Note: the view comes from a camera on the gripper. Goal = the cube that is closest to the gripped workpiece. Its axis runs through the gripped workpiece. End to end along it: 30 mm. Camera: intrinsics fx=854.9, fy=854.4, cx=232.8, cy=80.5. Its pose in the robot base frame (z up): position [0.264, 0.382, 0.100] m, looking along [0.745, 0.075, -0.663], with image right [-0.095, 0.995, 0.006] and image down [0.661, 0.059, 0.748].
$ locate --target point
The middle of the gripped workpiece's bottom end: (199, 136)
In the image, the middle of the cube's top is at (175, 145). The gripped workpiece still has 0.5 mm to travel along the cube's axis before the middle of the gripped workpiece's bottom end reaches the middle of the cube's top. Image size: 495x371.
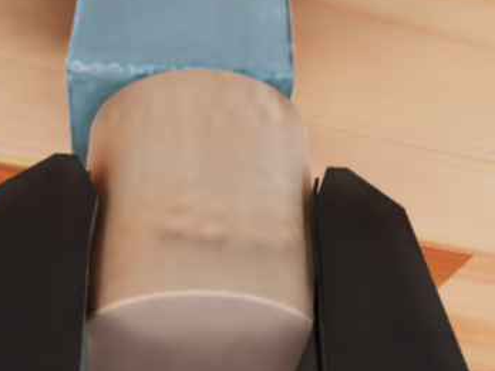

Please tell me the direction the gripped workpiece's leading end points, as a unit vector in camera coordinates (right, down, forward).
[-0.02, -0.76, 0.65]

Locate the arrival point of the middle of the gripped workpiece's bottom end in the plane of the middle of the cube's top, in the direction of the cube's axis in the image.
(199, 134)

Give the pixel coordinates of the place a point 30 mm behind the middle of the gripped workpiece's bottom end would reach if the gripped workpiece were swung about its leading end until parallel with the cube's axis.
(193, 347)

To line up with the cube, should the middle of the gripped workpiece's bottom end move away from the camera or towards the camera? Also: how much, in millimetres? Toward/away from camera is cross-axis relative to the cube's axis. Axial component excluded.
Away, 2.6 mm

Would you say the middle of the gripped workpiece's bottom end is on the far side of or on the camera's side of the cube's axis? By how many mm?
Camera's side, 2.6 mm

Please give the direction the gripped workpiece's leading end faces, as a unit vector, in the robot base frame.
[-0.02, -0.01, -1.00]

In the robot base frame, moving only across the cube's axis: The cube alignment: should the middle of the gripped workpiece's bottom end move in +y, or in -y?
-y

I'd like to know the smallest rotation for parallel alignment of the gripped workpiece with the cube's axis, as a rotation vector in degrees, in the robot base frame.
[1, -1, 0]

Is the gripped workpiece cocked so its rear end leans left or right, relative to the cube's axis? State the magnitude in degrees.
Right, 0.8 degrees

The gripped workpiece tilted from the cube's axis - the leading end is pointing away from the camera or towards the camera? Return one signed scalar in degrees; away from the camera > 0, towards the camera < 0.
-1.0
